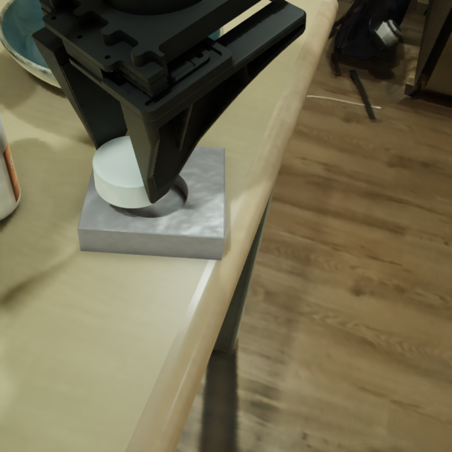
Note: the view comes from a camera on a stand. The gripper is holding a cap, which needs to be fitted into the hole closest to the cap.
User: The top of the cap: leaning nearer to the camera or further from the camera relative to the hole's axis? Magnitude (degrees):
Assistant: nearer, 0.3 degrees

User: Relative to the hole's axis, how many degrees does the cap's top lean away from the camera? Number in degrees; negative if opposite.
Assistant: -0.3

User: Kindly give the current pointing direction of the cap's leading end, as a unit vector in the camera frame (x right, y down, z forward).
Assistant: [-0.09, 0.66, 0.74]

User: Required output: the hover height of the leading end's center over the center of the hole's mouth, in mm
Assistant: 15.6 mm

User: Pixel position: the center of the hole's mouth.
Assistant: [150, 190]

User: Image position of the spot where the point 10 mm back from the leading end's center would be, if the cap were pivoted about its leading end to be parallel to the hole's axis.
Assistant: [133, 168]

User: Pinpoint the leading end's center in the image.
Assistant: [133, 181]

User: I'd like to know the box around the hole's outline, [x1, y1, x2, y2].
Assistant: [113, 165, 188, 217]

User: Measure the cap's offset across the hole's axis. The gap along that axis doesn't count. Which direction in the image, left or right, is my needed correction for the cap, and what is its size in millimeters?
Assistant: Right, 10.3 mm

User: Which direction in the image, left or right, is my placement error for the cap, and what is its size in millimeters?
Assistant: Left, 10.3 mm

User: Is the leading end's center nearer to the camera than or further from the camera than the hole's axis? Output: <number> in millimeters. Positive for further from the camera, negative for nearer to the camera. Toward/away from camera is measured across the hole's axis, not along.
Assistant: -8.4

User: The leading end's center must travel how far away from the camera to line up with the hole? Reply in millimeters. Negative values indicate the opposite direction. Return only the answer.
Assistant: 8.4

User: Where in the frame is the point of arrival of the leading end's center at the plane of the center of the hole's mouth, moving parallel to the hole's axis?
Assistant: [134, 200]

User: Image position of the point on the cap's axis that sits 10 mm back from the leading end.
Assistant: [132, 168]

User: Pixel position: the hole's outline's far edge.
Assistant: [150, 165]
